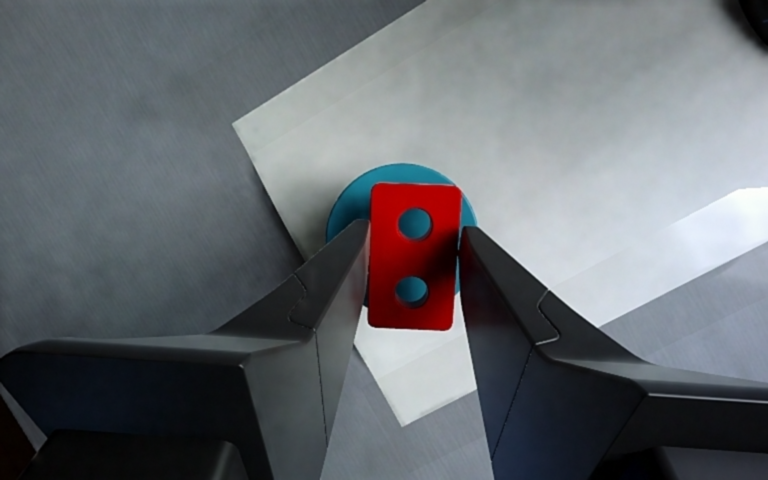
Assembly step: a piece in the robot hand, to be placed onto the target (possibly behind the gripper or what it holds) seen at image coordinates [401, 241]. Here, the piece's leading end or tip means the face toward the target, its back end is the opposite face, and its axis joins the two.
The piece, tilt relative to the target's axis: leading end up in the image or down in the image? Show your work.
Leading end at (412, 254)
10 mm back along its center line: (413, 262)
If it were straight, that would be at (412, 258)
The difference has a component of 3.5 px down in the image
At about 3.53 px/mm, that's 3.5 / 3.53 = 1.0 mm
Its back end leans asin(1.0 / 10) = 6° that way, so its leading end points up in the image
Answer: Up
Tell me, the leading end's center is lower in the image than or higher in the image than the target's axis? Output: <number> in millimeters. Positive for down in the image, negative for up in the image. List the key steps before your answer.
Leading end at (412, 254), target at (401, 241)
Gap along the axis ≈ 11.1 mm
Pushed straight on, it lands at (411, 250)
Its miss has a component of 8.8 px down in the image
Scale that way ≈ 2.99 px/mm
Offset = 8.8 / 2.99 = 2.9 mm
Answer: 2.9
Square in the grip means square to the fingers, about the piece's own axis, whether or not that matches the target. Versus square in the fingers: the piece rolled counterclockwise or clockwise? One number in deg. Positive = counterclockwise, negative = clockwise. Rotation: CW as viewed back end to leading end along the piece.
1
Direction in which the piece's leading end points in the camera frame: [0.03, -0.19, 0.98]
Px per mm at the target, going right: 3.0
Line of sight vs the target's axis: 5°
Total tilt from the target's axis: 6°
